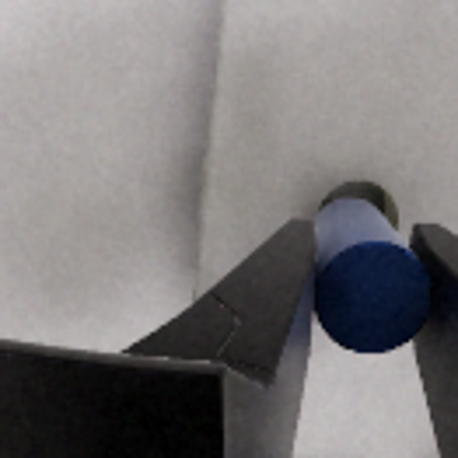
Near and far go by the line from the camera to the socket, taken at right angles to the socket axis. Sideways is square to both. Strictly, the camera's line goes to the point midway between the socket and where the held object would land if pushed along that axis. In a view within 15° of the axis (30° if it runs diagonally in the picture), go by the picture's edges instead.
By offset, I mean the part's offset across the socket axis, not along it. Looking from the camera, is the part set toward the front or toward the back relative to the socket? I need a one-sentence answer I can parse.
It is set toward the back.
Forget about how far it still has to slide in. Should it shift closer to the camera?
Yes
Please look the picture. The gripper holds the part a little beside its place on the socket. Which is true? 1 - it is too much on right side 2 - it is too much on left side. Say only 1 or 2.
2
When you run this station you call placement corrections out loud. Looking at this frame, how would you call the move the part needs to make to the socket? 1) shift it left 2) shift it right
2
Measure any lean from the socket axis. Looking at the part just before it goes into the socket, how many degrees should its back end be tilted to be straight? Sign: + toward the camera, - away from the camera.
-8.2°
